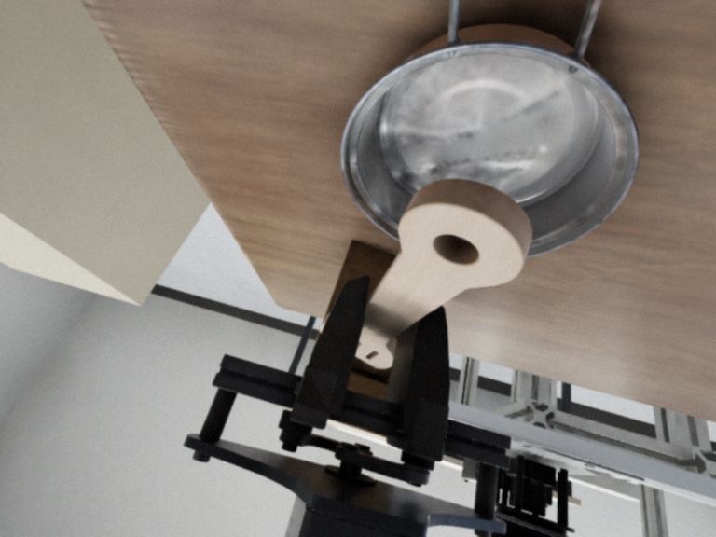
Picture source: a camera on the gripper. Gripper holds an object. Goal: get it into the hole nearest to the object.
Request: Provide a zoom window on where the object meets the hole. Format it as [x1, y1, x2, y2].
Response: [230, 130, 510, 410]
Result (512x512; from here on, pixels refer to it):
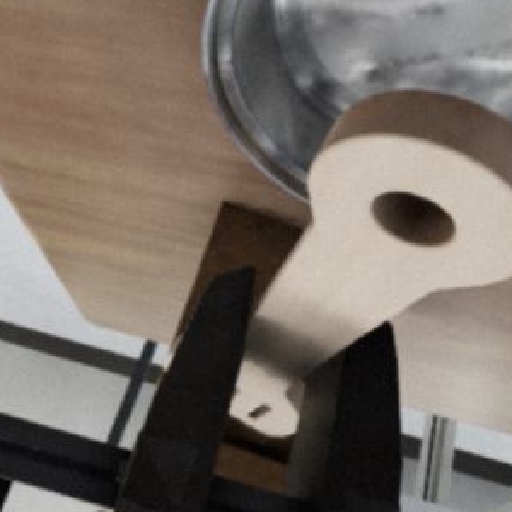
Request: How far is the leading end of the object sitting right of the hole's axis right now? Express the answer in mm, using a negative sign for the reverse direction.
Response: -7.1
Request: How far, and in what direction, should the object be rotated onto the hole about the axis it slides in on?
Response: 11.1 degrees counterclockwise
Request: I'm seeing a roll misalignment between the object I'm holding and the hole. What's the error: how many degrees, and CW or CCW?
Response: 11.1° CW
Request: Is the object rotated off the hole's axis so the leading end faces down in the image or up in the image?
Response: up
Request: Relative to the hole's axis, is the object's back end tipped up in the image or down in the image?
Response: down
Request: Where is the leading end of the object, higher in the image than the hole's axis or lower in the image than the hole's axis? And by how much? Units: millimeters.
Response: higher, 10.8 mm
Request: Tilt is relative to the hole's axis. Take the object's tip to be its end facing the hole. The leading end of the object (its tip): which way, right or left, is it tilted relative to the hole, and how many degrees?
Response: Right, 1.7°
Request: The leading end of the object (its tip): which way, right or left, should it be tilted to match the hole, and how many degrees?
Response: Left, 1.7°
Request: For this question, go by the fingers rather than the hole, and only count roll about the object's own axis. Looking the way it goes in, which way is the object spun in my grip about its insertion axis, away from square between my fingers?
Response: Clockwise
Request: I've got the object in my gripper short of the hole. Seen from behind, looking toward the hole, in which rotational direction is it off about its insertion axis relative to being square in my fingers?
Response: Clockwise
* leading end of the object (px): (222, 397)
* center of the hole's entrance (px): (241, 435)
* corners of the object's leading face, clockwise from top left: (178, 360), (276, 416), (266, 436), (168, 379)
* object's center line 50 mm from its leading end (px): (254, 365)
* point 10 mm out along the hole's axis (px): (247, 430)
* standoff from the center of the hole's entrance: 5.0 mm
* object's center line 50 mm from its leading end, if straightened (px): (259, 353)
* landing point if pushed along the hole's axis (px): (219, 401)
